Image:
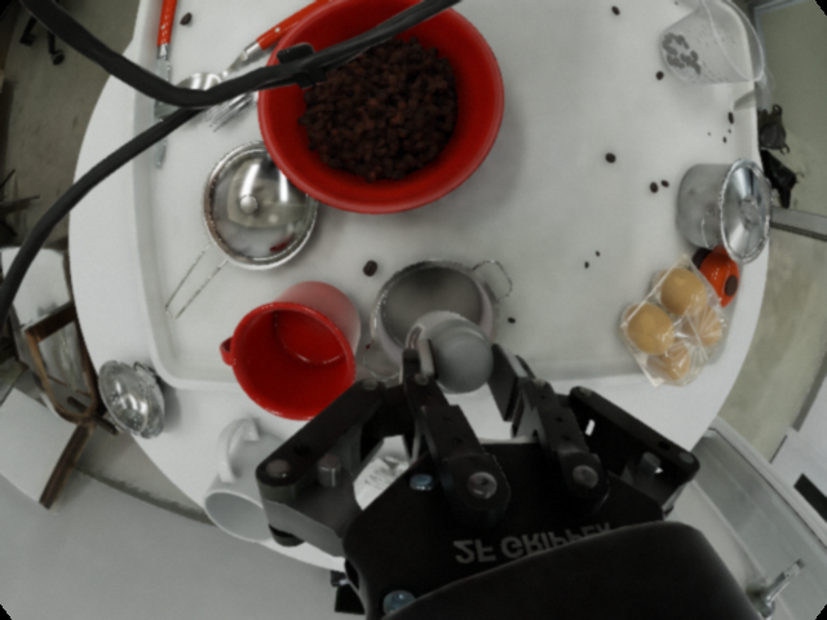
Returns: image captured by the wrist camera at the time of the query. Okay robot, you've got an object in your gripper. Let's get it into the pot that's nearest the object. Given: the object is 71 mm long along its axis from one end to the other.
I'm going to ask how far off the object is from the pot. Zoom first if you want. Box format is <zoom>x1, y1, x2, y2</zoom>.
<zoom>310, 240, 640, 570</zoom>
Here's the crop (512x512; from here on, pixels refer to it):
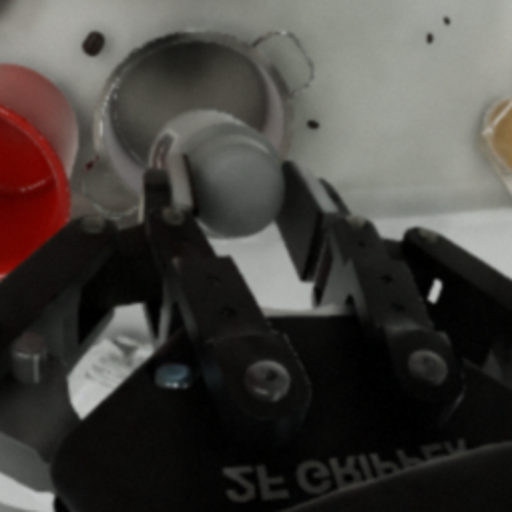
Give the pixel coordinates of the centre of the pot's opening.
(195, 131)
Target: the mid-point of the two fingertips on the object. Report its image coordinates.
(229, 185)
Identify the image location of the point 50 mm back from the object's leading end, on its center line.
(227, 183)
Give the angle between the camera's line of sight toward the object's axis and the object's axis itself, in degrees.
11.1 degrees
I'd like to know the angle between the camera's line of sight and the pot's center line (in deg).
21.9 degrees
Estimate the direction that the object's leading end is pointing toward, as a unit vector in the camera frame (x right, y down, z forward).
[-0.07, -0.02, 1.00]
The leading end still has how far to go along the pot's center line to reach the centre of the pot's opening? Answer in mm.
Can't tell exactly at this size: about 32 to 59 mm. A closer look would help.
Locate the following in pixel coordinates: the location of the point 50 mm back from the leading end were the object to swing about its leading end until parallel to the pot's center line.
(220, 227)
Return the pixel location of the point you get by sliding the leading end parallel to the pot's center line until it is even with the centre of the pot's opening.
(195, 131)
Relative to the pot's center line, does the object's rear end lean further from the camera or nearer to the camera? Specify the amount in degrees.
nearer, 16.7 degrees
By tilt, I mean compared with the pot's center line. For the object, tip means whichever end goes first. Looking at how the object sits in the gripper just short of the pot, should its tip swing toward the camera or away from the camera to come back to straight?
Its tip should swing 16.7° toward the camera.
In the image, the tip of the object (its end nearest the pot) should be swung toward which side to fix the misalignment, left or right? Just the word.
right
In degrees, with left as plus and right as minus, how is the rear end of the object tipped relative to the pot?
-6.6°
